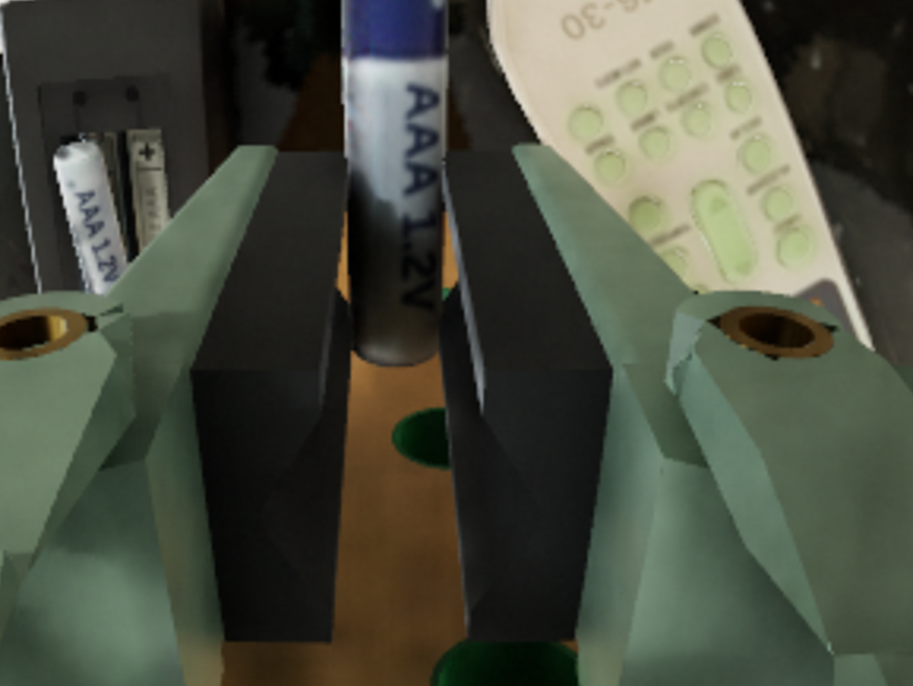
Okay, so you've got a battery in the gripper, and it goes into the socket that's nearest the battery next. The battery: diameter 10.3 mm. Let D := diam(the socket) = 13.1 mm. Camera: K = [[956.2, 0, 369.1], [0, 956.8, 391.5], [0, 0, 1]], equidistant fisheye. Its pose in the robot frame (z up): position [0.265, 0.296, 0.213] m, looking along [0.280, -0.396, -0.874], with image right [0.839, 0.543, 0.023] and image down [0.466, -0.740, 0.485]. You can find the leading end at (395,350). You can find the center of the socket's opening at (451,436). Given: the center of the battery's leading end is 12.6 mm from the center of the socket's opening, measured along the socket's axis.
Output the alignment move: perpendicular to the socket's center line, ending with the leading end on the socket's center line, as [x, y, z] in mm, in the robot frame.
[5.8, 3.8, -2.0]
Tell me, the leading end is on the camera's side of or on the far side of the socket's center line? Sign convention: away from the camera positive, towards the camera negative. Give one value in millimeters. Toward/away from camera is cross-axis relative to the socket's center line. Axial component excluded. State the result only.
-3
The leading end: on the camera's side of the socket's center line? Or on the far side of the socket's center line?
camera's side
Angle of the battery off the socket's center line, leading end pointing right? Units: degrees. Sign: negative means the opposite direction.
0
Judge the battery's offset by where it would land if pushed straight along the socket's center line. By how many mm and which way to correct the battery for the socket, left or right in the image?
7 mm right
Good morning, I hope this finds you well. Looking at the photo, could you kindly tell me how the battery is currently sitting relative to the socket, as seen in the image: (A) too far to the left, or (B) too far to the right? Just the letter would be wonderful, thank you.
A
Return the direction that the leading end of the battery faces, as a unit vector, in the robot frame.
[0.55, -0.83, 0.00]
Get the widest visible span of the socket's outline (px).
108 px
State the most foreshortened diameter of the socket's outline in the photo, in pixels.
57 px
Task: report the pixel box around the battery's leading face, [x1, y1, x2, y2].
[349, 331, 441, 372]
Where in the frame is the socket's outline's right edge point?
(506,438)
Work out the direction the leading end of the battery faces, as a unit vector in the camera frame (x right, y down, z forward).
[0.01, 0.87, 0.49]
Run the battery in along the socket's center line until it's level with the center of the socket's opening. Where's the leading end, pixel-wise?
(394,446)
